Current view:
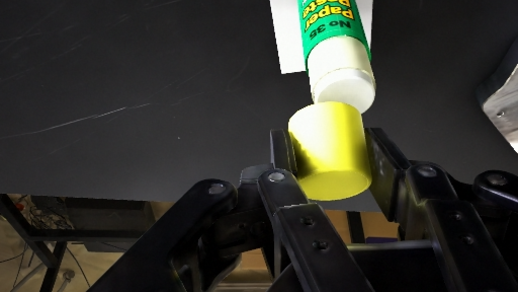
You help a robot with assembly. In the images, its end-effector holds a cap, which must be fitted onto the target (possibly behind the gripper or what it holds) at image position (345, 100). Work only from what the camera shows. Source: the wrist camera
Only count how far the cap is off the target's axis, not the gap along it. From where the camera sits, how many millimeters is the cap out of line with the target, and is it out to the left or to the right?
9.9 mm, to the left
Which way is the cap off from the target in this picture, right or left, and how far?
Left, 9.9 mm
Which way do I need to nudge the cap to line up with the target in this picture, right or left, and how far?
Right, 9.9 mm
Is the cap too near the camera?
No
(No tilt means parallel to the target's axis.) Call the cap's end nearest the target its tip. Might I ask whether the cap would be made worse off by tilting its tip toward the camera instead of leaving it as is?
Yes
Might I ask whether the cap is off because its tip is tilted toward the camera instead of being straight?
Yes
